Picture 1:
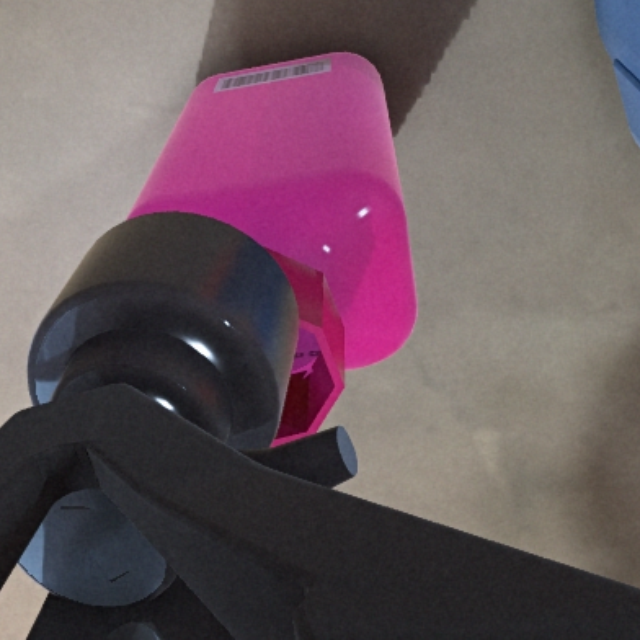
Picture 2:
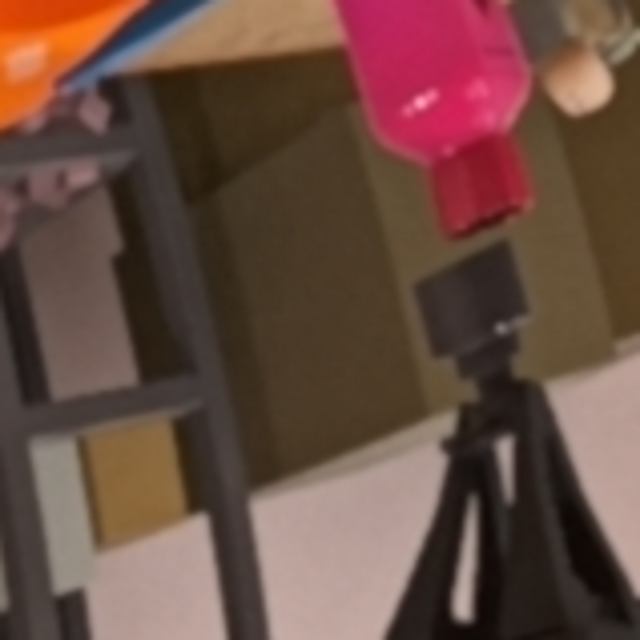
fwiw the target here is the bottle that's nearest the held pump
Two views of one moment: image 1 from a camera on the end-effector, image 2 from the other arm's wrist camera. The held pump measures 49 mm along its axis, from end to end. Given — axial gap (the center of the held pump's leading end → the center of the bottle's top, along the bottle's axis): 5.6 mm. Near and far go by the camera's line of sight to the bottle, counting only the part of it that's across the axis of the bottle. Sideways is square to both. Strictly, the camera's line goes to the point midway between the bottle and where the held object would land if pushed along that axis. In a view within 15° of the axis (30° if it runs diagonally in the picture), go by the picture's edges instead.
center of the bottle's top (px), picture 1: (252, 380)
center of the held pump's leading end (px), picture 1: (183, 316)
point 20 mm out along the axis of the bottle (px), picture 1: (241, 455)
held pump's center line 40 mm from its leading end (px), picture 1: (109, 490)
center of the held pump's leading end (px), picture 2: (460, 262)
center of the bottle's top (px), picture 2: (489, 221)
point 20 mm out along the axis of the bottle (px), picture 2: (508, 293)
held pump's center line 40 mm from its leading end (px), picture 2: (500, 403)
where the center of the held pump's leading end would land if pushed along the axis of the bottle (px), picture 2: (455, 243)
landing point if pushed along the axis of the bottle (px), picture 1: (188, 298)
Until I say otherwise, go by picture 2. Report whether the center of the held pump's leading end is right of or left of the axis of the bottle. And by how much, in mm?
left, 11.9 mm
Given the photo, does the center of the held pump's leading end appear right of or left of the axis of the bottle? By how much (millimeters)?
left, 11.9 mm
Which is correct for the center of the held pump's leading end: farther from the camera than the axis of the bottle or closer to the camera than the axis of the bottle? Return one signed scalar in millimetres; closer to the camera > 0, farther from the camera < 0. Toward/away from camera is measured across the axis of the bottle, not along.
-13.1
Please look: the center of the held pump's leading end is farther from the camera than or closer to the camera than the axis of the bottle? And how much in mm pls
farther, 13.1 mm
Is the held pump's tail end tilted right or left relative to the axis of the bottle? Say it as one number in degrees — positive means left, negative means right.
-2.8
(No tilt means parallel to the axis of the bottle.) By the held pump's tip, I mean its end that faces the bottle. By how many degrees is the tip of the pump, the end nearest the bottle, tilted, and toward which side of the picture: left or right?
2.8° to the left
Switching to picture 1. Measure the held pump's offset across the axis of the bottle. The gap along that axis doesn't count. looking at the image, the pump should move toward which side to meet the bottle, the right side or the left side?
the right side
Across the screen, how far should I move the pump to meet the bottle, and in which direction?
12.6 mm to the right
